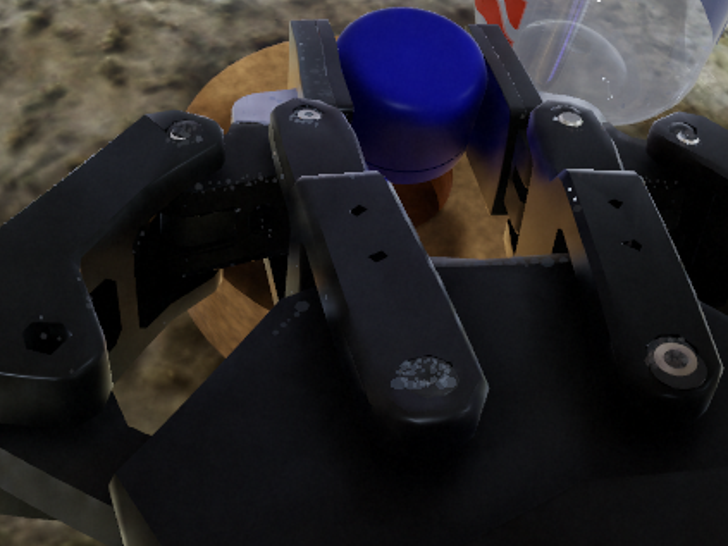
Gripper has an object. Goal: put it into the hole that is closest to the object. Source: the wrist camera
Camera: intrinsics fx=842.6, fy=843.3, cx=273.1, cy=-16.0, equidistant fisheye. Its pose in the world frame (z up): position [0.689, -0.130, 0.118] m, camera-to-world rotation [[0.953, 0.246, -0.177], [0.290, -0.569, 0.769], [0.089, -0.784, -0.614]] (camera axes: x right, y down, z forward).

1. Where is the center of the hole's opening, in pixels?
[370, 164]

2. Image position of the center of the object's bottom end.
[395, 125]

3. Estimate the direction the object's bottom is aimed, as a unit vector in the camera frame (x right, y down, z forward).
[-0.06, 0.76, 0.65]

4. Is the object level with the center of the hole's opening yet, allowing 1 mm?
no

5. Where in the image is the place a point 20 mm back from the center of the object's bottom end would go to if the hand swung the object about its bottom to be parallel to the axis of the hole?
[416, 51]

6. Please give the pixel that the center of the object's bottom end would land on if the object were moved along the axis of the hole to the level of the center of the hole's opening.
[388, 152]

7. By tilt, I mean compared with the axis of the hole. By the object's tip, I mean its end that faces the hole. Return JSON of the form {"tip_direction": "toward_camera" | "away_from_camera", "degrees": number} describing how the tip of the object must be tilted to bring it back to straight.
{"tip_direction": "toward_camera", "degrees": 3}

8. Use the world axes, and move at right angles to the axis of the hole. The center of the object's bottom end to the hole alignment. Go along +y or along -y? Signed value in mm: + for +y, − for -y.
-4.4

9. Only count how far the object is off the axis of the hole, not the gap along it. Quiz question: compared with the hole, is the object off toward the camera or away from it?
Away from it

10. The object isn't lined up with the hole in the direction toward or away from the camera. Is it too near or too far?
Too far

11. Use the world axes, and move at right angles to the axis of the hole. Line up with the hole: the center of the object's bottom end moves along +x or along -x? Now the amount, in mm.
-x, 2.8 mm

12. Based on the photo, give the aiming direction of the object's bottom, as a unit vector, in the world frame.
[0.02, 0.05, -1.00]

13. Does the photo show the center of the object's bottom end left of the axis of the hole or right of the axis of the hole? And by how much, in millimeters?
right, 2.8 mm

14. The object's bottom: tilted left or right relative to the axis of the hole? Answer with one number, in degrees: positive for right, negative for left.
+1

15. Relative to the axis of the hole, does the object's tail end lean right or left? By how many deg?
left, 1°

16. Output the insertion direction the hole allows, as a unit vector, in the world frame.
[0.00, 0.00, -1.00]
